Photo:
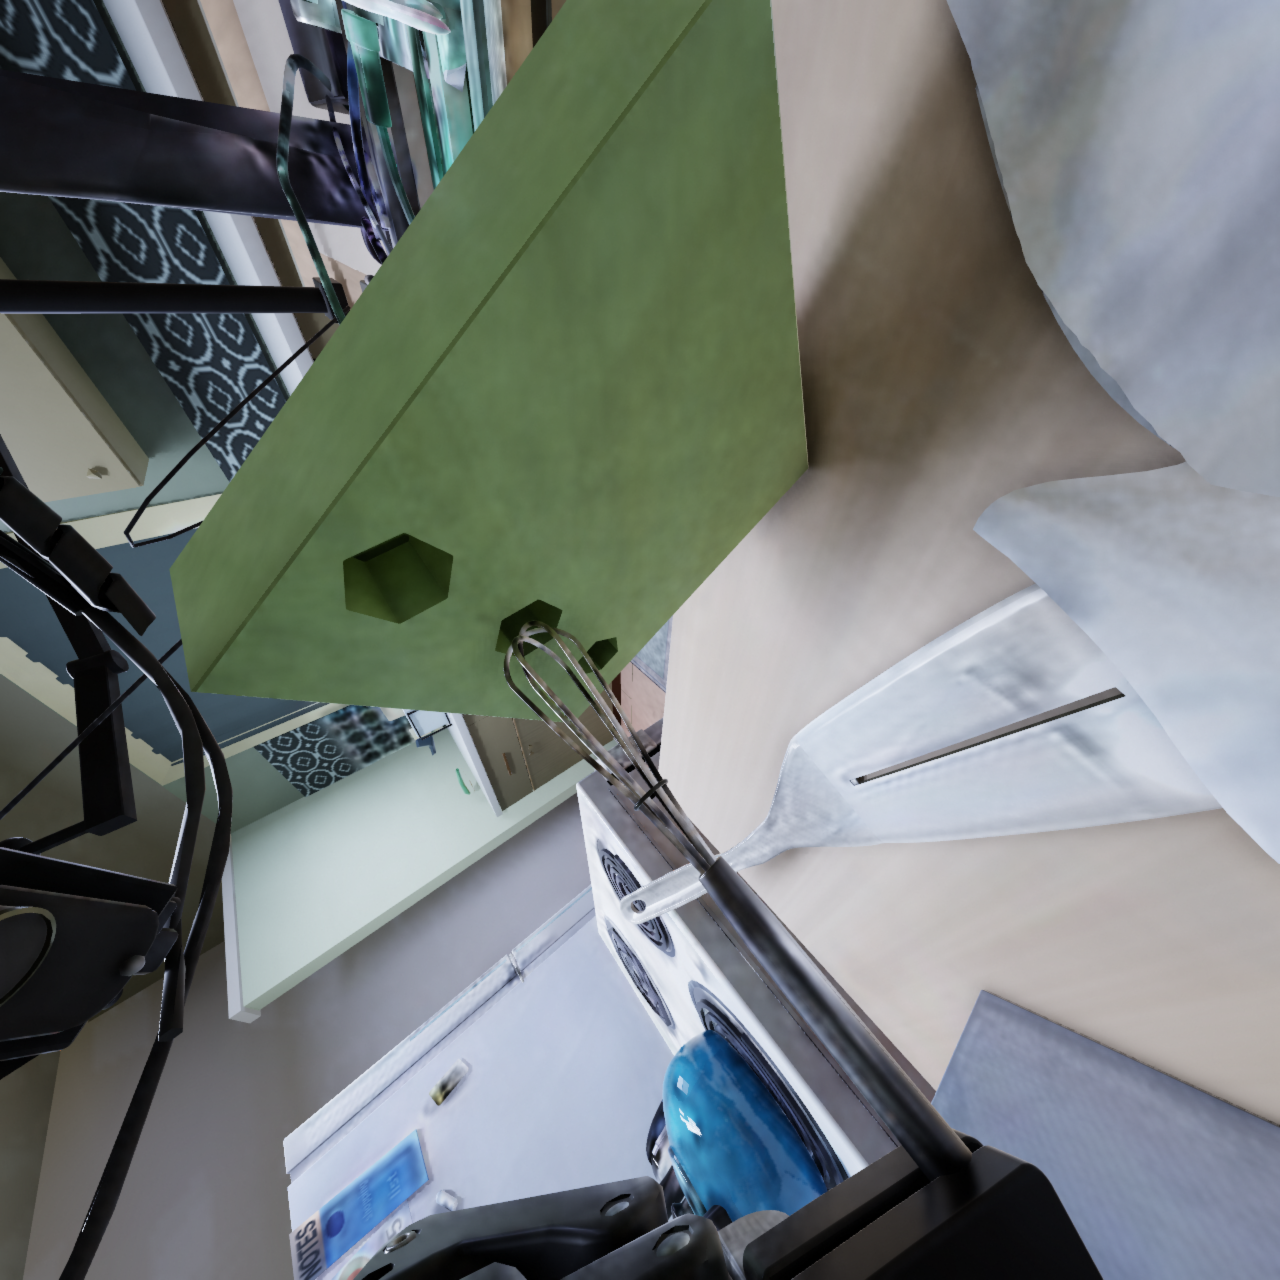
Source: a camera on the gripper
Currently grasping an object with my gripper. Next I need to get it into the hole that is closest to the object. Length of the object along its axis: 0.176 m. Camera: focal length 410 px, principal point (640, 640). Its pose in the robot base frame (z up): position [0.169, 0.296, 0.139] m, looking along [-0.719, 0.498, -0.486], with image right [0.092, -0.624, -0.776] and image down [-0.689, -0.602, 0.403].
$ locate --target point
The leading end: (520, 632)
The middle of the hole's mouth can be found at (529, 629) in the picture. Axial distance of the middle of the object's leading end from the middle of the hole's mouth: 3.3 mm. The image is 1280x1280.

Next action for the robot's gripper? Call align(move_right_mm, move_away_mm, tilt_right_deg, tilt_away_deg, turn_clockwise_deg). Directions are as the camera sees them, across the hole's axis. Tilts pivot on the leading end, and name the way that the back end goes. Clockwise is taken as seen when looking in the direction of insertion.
align(2.2, 5.7, -1, -4, 0)
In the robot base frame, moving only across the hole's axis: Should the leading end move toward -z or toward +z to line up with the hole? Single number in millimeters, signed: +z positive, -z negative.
-4
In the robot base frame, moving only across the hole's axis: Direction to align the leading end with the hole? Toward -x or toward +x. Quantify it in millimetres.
-x, 5 mm
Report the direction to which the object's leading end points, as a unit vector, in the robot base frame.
[0.13, 0.99, 0.04]
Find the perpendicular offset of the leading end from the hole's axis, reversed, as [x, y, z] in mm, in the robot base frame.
[-4.6, 0.3, -4.0]
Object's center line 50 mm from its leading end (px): (657, 803)
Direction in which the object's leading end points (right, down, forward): [-0.64, -0.67, 0.38]
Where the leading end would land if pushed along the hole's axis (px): (513, 623)
